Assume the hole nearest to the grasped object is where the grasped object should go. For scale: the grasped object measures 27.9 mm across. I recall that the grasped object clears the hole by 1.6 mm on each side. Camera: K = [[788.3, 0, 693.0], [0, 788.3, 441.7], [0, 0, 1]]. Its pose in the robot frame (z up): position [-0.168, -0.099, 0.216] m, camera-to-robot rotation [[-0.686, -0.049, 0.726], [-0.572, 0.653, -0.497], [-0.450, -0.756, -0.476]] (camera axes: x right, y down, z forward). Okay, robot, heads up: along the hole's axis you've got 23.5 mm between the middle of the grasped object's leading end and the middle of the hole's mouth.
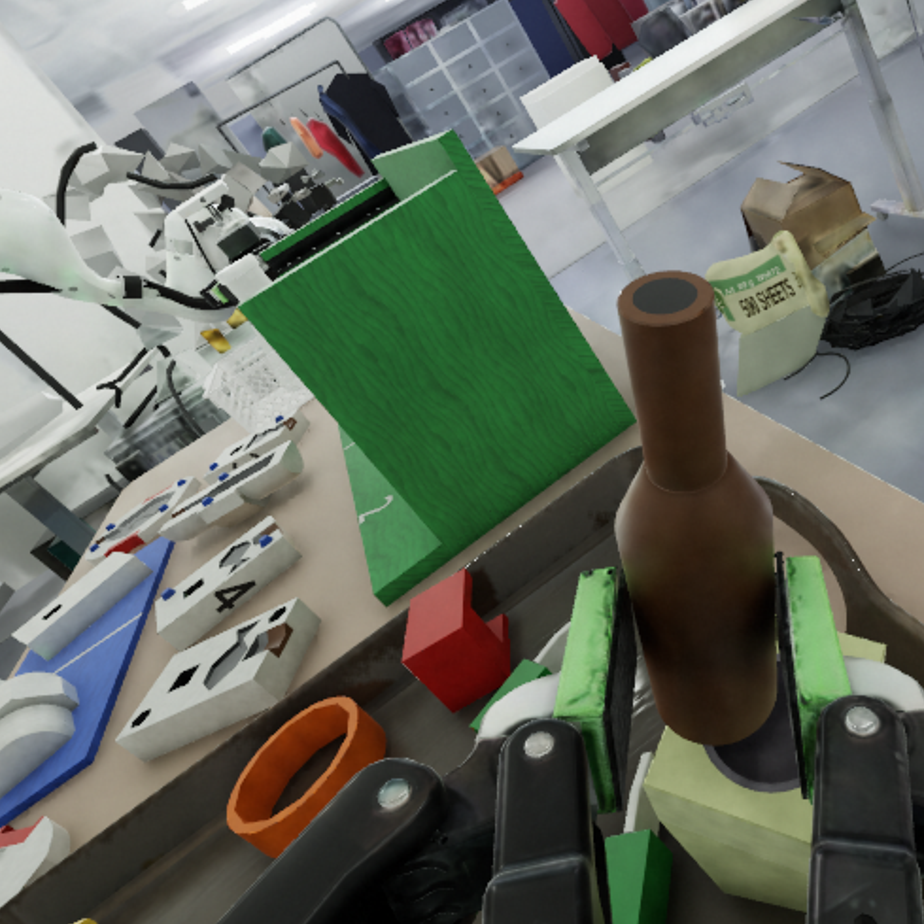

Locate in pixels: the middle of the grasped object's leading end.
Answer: (715, 686)
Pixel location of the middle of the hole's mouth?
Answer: (769, 718)
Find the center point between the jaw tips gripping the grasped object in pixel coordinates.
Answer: (704, 604)
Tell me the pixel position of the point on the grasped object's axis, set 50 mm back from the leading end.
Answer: (697, 546)
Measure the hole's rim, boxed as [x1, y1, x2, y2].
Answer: [707, 660, 833, 783]
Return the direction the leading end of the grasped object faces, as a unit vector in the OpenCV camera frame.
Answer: [0.08, 0.73, 0.68]
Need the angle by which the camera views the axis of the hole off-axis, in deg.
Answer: 23°
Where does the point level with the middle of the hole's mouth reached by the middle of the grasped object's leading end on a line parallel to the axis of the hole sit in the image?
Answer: (724, 727)
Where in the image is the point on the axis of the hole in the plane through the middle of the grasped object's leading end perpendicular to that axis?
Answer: (764, 676)
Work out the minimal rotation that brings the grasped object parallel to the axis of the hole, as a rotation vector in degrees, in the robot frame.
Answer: [-4, -1, -2]
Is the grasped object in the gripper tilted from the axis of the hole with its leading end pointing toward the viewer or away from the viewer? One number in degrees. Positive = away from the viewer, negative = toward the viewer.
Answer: -5
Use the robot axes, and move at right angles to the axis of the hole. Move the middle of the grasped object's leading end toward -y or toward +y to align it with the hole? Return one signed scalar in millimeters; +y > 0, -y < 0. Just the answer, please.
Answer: -8.0
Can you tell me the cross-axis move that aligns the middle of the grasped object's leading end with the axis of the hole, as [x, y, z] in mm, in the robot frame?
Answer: [-7.5, -8.0, -3.5]
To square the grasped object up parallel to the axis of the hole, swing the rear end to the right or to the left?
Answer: Left
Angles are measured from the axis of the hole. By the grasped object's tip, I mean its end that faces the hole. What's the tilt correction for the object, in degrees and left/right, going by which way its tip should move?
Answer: 2° right
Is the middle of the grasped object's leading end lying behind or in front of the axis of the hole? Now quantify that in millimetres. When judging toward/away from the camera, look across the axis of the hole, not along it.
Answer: In front, 0.5 mm
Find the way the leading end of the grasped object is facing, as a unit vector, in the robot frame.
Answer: [0.40, 0.09, -0.91]
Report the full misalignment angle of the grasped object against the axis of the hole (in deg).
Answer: 5°
